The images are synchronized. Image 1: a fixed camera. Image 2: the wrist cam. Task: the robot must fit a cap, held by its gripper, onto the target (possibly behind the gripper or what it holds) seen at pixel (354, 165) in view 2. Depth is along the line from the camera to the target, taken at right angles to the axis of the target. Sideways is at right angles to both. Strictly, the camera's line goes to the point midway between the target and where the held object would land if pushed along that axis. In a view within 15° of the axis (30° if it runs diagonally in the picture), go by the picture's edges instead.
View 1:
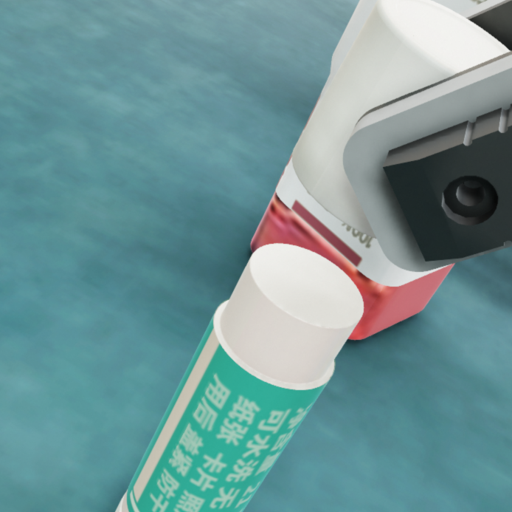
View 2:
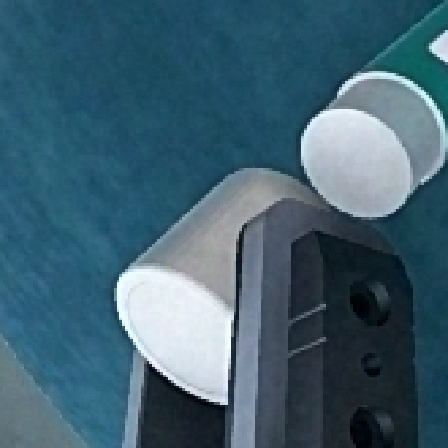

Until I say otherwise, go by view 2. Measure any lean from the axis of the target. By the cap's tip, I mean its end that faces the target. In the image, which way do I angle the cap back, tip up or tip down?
Tip down
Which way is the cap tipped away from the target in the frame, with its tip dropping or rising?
rising
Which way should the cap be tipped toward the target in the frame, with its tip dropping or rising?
dropping
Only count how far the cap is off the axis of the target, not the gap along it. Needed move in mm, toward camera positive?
2.9 mm
